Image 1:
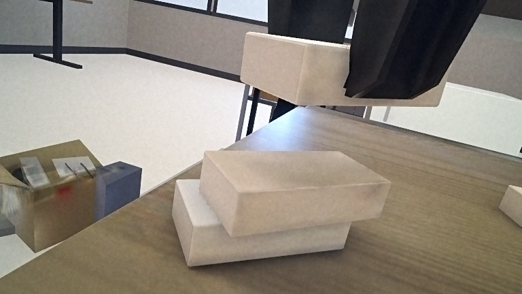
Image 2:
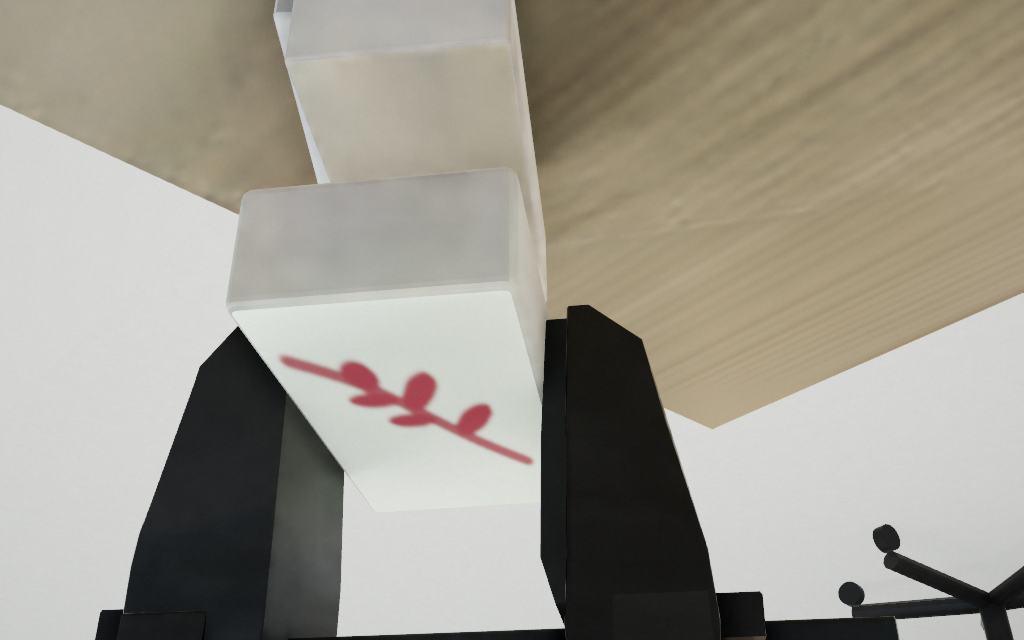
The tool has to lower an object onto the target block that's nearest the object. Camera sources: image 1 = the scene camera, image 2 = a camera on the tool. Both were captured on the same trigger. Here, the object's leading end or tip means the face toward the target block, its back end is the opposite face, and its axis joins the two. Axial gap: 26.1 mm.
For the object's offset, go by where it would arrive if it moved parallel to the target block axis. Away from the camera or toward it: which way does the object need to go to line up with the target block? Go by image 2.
away
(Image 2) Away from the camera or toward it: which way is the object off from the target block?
toward
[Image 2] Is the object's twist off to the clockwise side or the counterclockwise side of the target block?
counterclockwise
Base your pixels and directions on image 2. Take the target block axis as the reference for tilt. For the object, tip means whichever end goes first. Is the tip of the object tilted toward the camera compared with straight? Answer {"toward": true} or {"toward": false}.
{"toward": true}
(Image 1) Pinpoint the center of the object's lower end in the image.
(342, 95)
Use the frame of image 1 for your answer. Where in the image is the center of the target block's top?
(300, 166)
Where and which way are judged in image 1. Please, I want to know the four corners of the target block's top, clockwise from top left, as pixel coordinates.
(202, 149), (338, 150), (393, 182), (239, 191)
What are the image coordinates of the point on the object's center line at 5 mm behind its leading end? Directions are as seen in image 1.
(345, 79)
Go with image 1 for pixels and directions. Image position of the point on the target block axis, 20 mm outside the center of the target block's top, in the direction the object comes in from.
(314, 109)
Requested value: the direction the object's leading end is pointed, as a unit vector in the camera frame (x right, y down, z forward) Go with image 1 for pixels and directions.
[-0.14, 0.93, 0.33]
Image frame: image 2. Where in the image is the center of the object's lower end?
(433, 317)
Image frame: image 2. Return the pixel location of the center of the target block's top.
(433, 200)
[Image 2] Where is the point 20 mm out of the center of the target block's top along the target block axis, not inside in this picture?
(428, 313)
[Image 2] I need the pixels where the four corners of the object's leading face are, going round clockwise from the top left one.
(237, 185), (516, 161), (570, 409), (378, 421)
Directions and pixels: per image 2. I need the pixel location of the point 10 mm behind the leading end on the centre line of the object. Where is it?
(430, 387)
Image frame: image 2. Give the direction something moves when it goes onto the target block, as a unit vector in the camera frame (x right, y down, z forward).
[-0.01, -0.84, 0.54]
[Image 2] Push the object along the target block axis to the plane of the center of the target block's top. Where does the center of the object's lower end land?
(439, 164)
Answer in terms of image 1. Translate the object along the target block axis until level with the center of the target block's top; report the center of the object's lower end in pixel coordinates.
(322, 168)
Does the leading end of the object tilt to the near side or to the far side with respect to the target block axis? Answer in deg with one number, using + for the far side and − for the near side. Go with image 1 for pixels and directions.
1
